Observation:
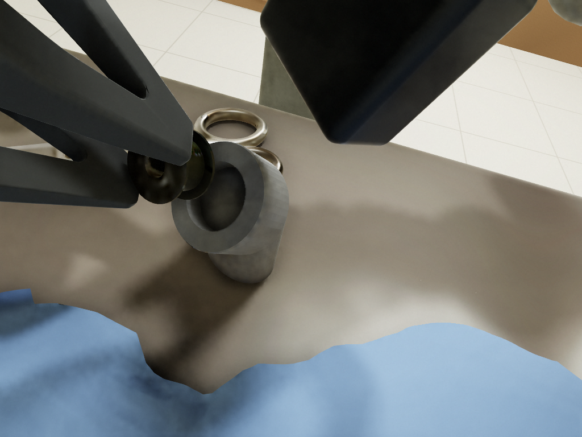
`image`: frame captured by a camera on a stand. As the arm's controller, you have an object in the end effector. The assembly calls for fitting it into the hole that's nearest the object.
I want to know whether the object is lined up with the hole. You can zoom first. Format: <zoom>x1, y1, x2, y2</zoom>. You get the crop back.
<zoom>80, 60, 300, 280</zoom>
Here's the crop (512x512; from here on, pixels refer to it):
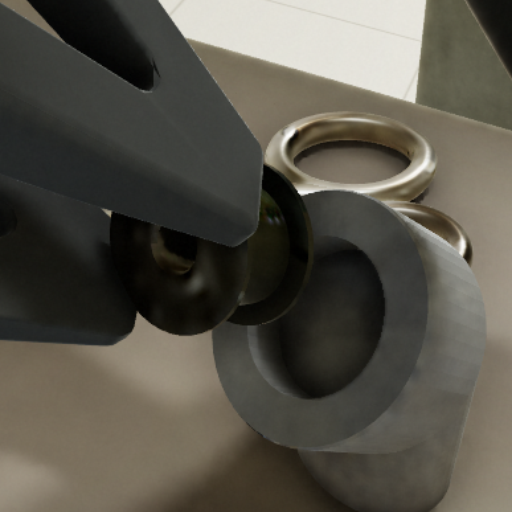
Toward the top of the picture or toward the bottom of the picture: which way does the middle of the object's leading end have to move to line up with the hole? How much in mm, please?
6 mm down
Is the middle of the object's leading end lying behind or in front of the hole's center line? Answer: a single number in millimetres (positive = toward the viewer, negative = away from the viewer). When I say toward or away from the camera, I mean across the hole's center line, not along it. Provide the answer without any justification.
-5
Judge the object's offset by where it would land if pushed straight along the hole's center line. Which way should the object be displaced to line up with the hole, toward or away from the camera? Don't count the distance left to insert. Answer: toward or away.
toward
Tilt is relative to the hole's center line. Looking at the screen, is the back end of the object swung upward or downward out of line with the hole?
downward
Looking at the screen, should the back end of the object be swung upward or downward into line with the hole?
upward
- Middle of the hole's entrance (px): (313, 316)
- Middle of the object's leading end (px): (246, 243)
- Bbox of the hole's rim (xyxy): [247, 235, 384, 398]
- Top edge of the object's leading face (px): (258, 160)
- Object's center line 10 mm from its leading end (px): (185, 244)
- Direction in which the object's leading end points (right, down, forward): [0.41, -0.16, 0.90]
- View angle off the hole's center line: 38°
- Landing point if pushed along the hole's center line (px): (301, 265)
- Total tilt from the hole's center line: 17°
